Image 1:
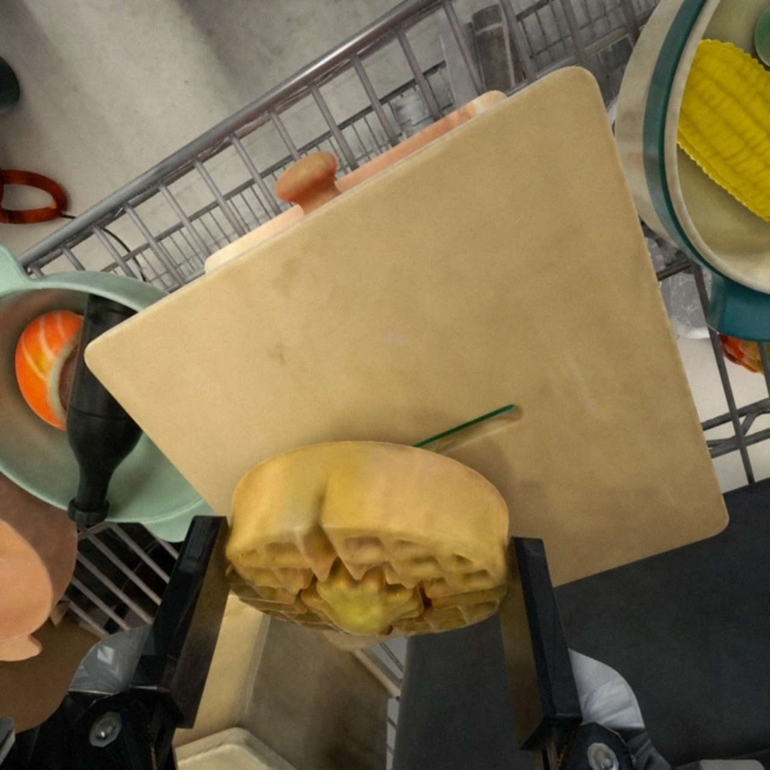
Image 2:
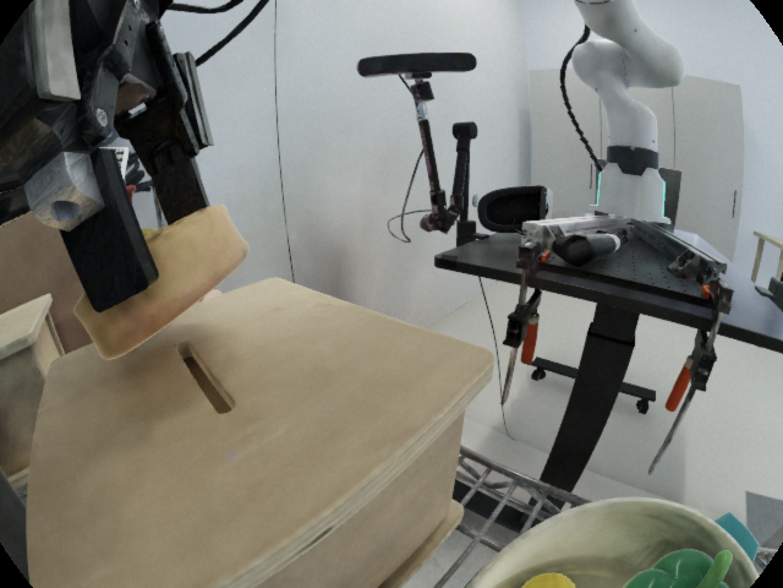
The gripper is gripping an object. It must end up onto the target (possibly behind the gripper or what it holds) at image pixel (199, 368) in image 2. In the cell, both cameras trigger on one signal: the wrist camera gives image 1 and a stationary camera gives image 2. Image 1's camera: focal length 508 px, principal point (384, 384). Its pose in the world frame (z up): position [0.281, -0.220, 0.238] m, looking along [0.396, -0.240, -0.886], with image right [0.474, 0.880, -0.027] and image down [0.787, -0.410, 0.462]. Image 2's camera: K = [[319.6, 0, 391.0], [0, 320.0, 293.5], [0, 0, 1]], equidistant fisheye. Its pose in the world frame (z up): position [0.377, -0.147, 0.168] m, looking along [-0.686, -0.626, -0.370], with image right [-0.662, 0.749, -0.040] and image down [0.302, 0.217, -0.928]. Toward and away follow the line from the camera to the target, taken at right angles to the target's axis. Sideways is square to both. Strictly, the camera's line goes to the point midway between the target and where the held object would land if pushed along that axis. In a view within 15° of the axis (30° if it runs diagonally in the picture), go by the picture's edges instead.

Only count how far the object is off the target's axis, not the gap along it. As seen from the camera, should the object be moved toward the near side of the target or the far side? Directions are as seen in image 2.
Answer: near
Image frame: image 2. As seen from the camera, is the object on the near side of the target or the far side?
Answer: far
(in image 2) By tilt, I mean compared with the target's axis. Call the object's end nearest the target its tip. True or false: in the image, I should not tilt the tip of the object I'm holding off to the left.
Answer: False
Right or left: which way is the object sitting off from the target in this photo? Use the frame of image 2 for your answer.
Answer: left
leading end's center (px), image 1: (370, 512)
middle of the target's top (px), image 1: (427, 448)
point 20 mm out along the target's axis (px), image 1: (431, 490)
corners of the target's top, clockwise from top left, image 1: (69, 352), (590, 49), (734, 530), (341, 658)
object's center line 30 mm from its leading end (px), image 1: (361, 628)
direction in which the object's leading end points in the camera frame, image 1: [0.05, -0.74, 0.66]
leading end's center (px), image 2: (175, 302)
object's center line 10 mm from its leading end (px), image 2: (161, 280)
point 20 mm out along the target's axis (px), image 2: (183, 317)
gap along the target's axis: 20.5 mm
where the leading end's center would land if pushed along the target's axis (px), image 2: (190, 349)
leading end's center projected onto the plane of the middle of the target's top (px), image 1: (373, 467)
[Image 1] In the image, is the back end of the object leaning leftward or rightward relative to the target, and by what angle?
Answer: Leftward, 2°
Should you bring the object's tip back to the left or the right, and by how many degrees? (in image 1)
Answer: The left, 2°
